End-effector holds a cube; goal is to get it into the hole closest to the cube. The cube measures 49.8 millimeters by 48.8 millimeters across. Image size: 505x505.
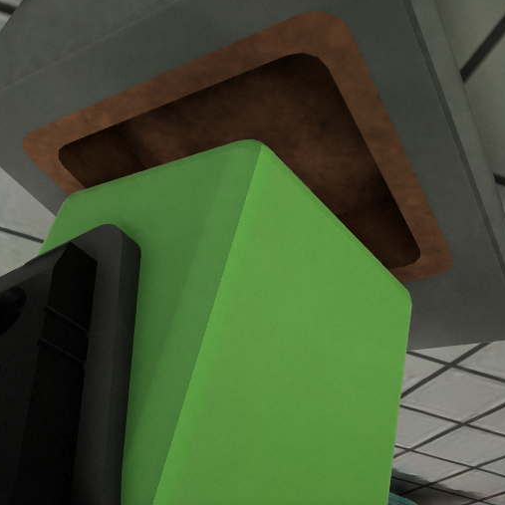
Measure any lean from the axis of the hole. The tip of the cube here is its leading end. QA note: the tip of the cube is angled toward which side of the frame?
Right
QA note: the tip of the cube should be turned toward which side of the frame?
Left
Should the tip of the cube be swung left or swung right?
It should be swung left.
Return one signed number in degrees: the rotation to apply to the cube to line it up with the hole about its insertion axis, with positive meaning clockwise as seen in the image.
8
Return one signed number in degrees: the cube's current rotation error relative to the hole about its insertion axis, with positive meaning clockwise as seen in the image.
-8
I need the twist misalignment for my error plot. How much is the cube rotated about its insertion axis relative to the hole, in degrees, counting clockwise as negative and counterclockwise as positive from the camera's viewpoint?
8°
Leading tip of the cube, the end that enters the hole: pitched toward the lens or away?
Toward the lens
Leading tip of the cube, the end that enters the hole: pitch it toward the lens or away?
Away
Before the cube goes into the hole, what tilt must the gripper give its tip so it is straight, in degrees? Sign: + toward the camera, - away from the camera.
-10°
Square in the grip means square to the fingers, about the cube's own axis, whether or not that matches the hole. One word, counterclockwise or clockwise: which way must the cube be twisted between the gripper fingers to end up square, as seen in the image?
clockwise
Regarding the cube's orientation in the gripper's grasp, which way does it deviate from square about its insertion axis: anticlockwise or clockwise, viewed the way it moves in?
Anticlockwise
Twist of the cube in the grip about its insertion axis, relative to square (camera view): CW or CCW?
CCW
